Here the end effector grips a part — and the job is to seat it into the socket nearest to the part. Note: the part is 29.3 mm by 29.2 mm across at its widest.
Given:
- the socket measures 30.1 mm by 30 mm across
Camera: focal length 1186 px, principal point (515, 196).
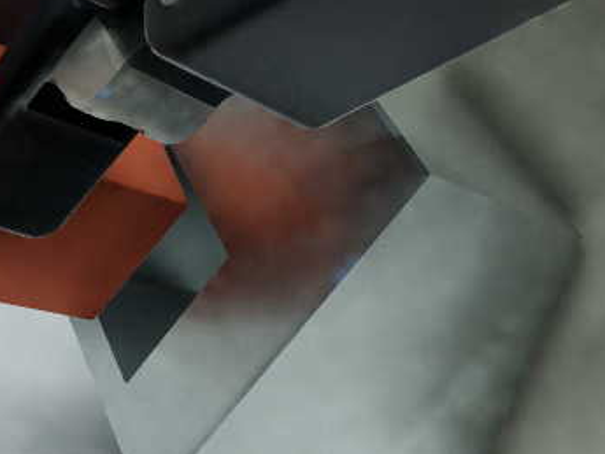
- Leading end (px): (118, 207)
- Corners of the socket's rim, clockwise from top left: (168, 142), (228, 256), (125, 385), (76, 264)
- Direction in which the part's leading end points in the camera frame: [0.59, 0.25, 0.77]
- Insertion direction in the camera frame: [0.59, 0.25, 0.77]
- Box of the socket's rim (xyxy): [76, 142, 228, 385]
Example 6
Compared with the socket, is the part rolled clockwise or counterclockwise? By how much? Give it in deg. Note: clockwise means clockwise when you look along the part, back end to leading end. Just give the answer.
Clockwise, 3°
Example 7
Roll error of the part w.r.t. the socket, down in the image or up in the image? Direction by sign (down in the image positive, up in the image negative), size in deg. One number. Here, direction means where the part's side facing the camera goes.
3
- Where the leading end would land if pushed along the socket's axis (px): (127, 209)
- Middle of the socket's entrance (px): (147, 260)
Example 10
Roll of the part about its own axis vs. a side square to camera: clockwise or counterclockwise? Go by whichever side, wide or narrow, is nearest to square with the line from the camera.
Clockwise
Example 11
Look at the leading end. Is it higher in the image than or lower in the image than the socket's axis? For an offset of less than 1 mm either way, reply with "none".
Higher
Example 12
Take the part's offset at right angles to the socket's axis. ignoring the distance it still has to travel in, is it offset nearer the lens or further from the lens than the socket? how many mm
further from the lens, 10.3 mm
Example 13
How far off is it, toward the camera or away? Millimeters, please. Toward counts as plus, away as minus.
-10.3 mm
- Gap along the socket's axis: 1.8 mm
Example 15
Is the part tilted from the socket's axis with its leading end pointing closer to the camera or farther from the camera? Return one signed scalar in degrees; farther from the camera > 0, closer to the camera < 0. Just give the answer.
0
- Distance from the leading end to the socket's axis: 12.8 mm
